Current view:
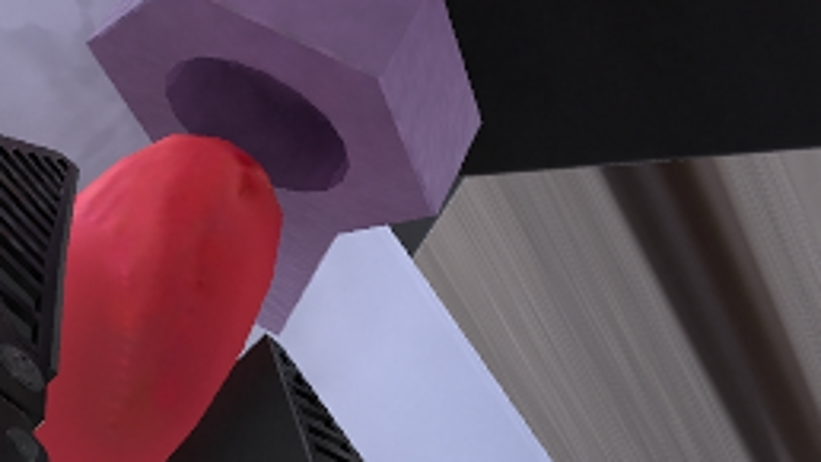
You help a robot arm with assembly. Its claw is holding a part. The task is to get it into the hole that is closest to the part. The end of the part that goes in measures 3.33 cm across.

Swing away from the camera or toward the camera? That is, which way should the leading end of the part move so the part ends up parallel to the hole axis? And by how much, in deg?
away, 13°

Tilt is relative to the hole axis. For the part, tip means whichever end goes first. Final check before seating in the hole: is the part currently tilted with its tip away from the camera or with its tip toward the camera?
It is tilted with its tip 13° toward the camera.

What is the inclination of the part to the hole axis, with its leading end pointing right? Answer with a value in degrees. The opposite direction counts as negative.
6
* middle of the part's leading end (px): [242, 156]
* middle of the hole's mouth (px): [254, 128]
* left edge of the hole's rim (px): [166, 75]
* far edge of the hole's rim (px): [231, 167]
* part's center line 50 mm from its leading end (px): [55, 405]
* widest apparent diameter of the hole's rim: 204 px
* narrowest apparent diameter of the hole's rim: 99 px
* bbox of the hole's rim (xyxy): [165, 57, 348, 192]
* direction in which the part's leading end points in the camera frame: [0.59, -0.78, 0.22]
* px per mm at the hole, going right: 5.9
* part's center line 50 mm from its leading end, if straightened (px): [85, 420]
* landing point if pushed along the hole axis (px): [257, 130]
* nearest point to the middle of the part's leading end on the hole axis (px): [238, 154]
